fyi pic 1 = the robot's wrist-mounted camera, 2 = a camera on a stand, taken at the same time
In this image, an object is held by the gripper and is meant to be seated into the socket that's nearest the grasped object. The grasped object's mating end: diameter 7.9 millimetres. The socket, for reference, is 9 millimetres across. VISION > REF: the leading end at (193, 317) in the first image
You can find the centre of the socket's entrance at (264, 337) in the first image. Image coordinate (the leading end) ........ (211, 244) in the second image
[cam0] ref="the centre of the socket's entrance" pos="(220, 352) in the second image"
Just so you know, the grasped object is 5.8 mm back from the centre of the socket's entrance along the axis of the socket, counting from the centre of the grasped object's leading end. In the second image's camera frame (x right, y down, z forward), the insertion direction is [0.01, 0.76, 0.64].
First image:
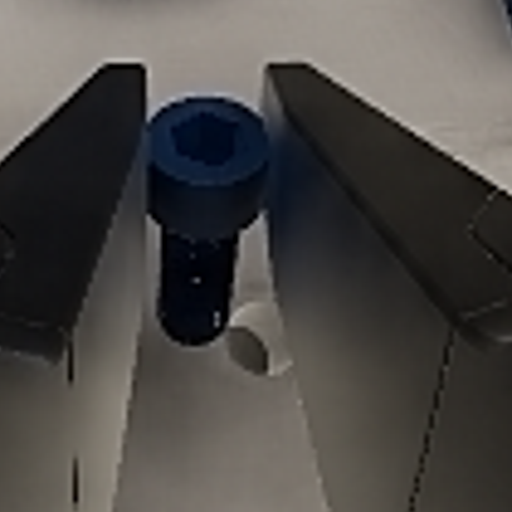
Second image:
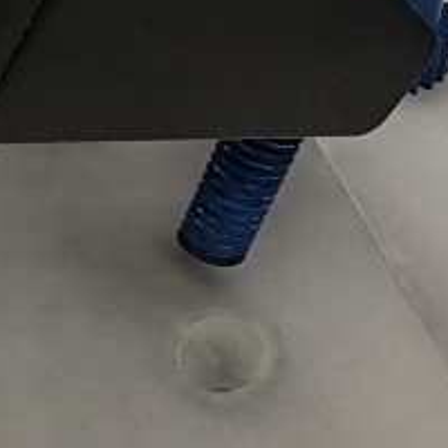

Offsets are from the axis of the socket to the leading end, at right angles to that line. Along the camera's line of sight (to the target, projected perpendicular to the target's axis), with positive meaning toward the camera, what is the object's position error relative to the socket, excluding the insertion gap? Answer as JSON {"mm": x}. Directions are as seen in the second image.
{"mm": -9.8}
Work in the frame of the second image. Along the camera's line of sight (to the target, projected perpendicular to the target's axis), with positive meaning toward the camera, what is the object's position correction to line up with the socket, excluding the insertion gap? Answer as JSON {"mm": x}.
{"mm": 9.8}
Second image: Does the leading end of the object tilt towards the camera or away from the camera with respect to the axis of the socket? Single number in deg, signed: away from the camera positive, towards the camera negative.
-13
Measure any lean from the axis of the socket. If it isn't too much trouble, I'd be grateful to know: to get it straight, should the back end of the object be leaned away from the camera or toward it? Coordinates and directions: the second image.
Toward
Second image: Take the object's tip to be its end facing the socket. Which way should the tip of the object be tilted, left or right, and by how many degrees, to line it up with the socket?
Right, 22 degrees
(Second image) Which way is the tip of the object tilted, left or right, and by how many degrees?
Left, 22 degrees
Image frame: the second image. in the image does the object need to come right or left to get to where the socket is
right
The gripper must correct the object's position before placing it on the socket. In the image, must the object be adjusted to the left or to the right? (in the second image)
To the right
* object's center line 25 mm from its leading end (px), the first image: (206, 159)
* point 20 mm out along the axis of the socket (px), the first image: (319, 294)
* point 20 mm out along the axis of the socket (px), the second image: (219, 217)
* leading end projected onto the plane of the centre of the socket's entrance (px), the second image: (211, 279)
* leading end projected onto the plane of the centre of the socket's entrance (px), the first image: (181, 328)
